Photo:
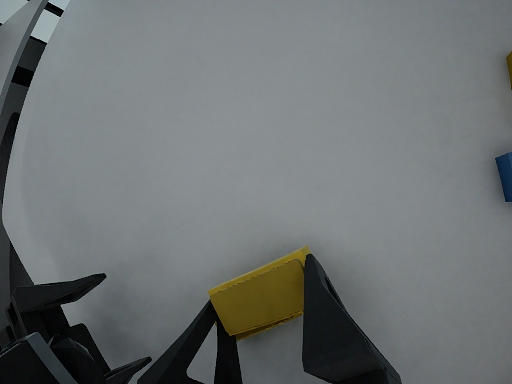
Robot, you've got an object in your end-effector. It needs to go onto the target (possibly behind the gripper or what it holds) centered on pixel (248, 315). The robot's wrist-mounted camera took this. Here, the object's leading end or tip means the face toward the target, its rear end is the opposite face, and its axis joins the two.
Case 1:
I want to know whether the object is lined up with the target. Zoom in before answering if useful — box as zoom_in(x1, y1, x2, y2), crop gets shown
zoom_in(130, 114, 400, 384)
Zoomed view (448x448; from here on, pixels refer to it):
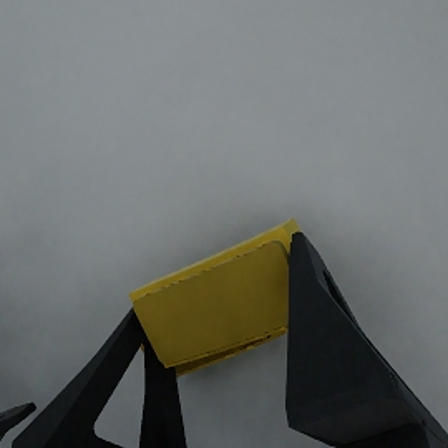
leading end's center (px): (236, 289)
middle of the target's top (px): (197, 334)
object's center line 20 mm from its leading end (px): (218, 306)
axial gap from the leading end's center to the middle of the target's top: 2.4 mm
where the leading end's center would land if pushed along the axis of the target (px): (238, 288)
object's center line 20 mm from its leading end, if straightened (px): (218, 306)
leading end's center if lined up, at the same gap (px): (194, 336)

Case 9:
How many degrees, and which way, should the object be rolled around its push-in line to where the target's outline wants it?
4.0° counterclockwise.

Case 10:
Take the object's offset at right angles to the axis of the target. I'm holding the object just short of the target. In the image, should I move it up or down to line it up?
down

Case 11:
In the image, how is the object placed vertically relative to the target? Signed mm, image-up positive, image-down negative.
+22.1 mm

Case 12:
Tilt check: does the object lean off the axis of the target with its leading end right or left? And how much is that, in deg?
left, 0.4°

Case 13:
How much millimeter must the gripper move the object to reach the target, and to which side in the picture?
17.2 mm to the left

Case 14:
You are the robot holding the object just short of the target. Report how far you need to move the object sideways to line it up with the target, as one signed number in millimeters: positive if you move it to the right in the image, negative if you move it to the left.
-17.2 mm
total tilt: 0.6°
